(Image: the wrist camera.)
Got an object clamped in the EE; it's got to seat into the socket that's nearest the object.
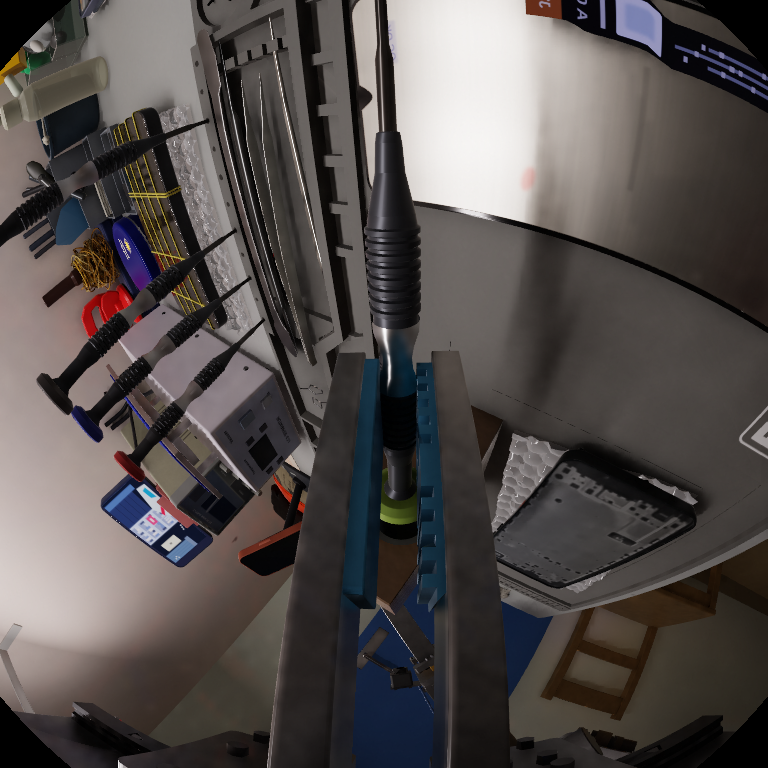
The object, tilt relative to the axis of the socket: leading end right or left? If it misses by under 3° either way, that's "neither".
neither
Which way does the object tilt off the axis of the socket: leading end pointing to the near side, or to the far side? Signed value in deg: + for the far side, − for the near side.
-11.2
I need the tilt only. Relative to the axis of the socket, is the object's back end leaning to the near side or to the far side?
far side
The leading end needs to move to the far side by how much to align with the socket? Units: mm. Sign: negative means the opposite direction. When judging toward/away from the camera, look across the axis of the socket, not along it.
4
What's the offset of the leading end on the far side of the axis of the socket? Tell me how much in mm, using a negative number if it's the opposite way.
-4
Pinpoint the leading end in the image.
x=400, y=498
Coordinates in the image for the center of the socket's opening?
x=401, y=513
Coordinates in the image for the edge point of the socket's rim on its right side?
x=429, y=511
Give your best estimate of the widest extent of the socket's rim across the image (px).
56 px
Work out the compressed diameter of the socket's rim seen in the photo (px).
51 px
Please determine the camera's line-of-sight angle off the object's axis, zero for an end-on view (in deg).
33.9°
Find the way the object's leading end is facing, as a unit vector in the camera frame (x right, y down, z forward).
[0.05, 0.80, 0.60]
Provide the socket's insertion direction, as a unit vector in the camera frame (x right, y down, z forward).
[0.06, 0.67, 0.74]
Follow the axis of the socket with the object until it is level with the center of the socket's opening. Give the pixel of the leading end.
x=401, y=522
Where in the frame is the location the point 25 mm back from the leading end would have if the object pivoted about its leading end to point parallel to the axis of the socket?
x=398, y=458
